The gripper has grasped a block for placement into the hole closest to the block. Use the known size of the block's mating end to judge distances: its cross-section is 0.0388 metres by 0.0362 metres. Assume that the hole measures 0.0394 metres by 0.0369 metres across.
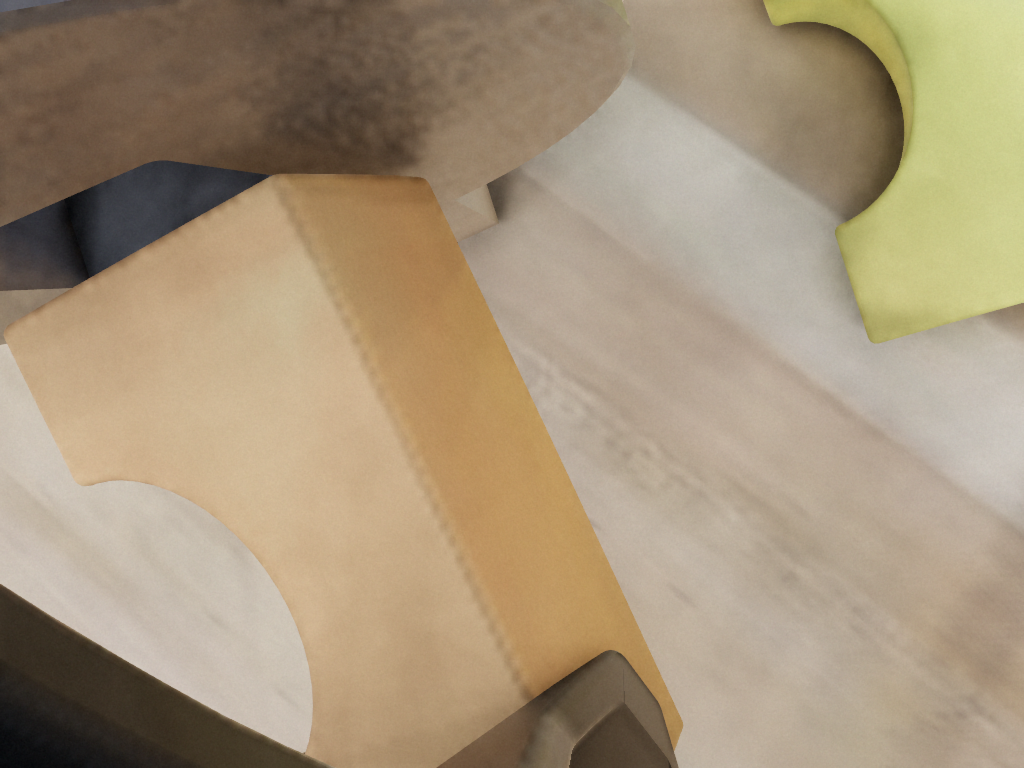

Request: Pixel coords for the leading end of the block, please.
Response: (225, 240)
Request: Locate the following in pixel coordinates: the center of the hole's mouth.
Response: (116, 236)
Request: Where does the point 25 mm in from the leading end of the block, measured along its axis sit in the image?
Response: (319, 438)
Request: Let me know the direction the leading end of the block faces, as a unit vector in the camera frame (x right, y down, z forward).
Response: [-0.42, -0.91, -0.06]
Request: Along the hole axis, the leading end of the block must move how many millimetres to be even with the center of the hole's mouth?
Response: 3.3 mm
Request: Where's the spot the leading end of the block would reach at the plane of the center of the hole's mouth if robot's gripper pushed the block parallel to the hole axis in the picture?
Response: (217, 212)
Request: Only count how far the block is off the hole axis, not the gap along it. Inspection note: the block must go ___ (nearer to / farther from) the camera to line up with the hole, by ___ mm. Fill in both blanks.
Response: Nearer to, 1.2 mm
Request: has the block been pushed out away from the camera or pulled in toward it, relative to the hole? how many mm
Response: pushed out away from the camera, 1.2 mm
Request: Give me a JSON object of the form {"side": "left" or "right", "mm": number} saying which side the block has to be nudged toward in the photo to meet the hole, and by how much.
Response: {"side": "left", "mm": 11.1}
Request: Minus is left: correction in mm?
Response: -11.1 mm
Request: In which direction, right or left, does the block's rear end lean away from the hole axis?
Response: right
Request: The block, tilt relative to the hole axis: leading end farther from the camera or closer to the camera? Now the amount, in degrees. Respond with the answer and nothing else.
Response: 1° closer
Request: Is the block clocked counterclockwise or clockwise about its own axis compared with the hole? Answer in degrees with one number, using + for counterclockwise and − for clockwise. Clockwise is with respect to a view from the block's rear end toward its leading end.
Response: 2
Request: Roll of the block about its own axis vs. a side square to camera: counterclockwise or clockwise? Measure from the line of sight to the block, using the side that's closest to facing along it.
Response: counterclockwise
